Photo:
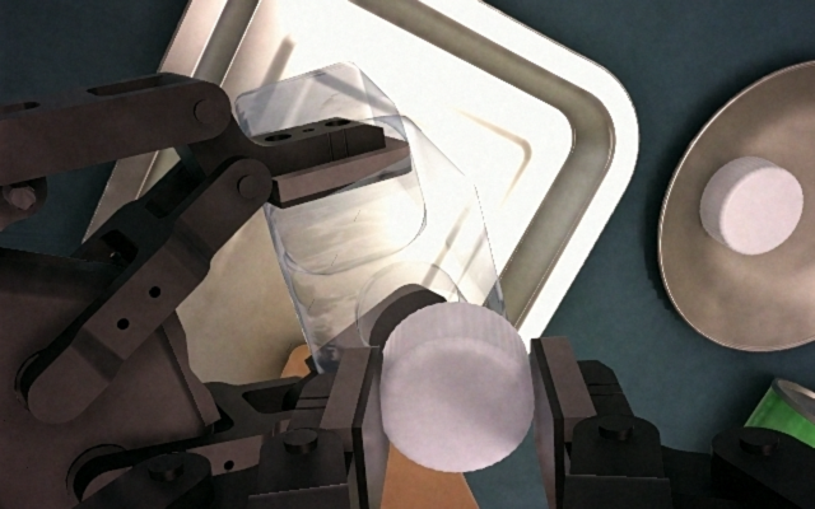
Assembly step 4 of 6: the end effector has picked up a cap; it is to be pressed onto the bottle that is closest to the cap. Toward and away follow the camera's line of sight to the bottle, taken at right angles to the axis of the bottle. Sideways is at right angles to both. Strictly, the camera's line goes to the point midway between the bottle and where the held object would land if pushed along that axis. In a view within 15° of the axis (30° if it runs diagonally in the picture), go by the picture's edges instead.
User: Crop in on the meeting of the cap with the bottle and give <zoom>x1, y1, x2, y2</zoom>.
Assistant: <zoom>180, 120, 540, 480</zoom>
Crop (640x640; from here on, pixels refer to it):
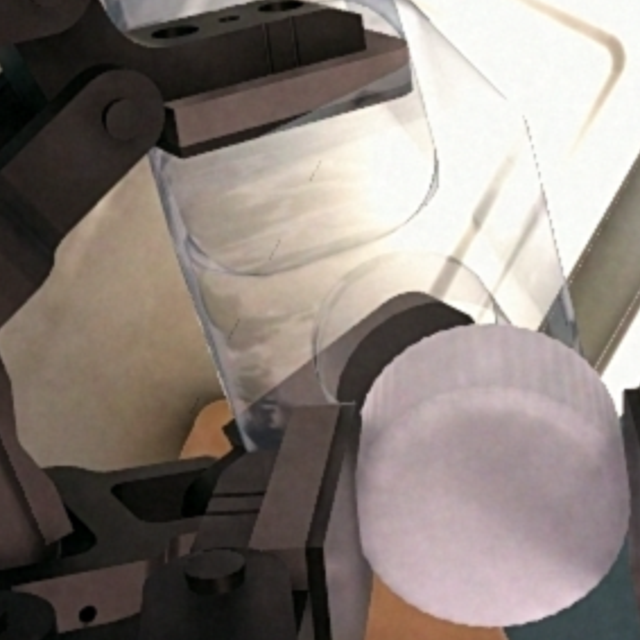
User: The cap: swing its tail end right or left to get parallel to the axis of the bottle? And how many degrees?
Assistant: right, 14.0 deg
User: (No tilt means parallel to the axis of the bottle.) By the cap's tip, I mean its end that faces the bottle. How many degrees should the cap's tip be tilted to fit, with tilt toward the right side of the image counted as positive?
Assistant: -14.0°
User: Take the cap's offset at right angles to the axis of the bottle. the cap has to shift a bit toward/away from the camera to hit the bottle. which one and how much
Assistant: toward, 2 mm
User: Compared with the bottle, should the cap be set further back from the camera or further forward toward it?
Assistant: Further forward
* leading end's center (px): (488, 440)
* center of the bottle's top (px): (404, 337)
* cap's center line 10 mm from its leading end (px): (489, 487)
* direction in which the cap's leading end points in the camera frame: [0.04, -0.39, 0.92]
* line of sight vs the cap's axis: 30.0 deg
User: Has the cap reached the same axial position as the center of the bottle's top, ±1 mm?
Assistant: no
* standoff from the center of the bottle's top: 27 mm
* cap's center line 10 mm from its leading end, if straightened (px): (515, 486)
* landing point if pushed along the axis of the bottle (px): (428, 336)
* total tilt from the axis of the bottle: 15.6 deg
